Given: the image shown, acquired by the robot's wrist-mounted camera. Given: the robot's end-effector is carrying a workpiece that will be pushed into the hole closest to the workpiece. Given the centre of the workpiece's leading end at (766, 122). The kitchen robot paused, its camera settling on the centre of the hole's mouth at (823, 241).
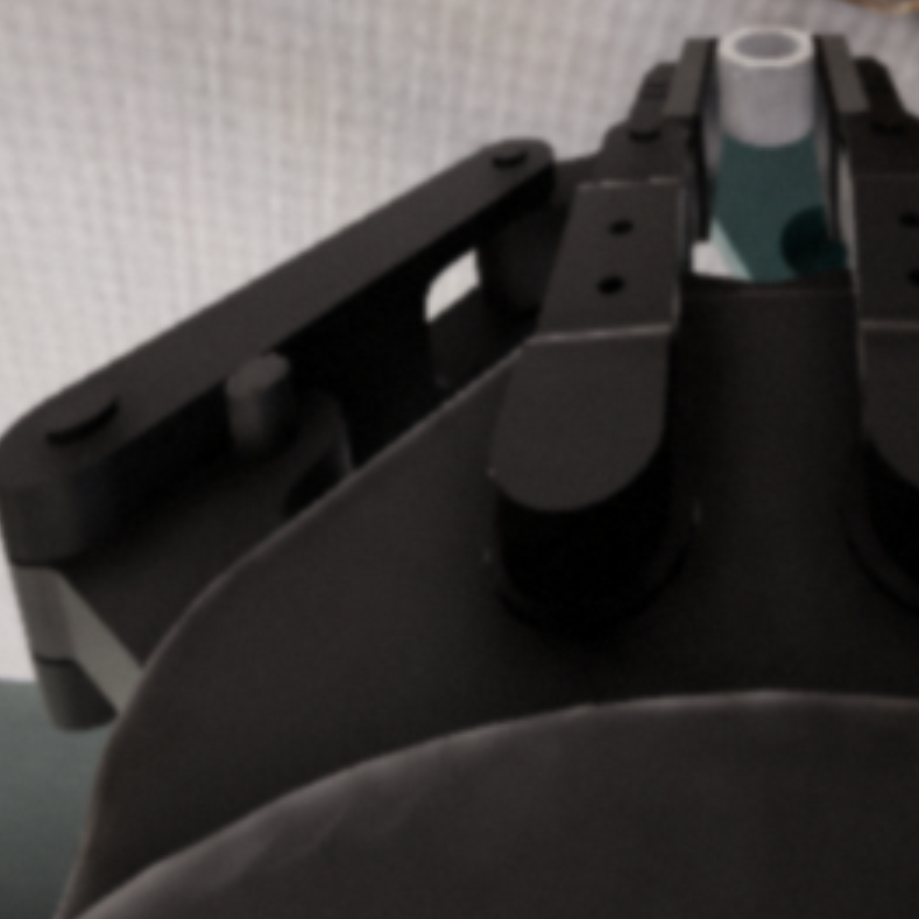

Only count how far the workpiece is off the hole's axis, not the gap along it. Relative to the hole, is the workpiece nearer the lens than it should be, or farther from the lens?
Nearer
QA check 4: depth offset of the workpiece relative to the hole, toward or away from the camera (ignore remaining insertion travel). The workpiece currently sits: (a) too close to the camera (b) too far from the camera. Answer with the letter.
a
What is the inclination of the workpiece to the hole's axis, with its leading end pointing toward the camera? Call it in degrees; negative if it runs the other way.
14
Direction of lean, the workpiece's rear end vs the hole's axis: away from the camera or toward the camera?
Away
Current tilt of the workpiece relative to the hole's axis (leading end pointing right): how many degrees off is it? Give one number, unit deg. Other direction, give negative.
-8
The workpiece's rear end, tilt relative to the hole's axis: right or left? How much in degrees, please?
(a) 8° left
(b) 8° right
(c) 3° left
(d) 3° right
b
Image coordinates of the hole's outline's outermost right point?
(866, 235)
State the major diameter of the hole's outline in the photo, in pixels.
87 px
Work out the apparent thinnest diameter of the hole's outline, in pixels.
75 px
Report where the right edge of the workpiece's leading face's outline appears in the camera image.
(813, 121)
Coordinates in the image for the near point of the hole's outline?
(829, 281)
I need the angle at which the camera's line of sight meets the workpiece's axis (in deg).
61°
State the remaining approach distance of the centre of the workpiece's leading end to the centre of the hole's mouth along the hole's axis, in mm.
42 mm
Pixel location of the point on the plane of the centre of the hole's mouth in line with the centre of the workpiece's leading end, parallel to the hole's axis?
(789, 261)
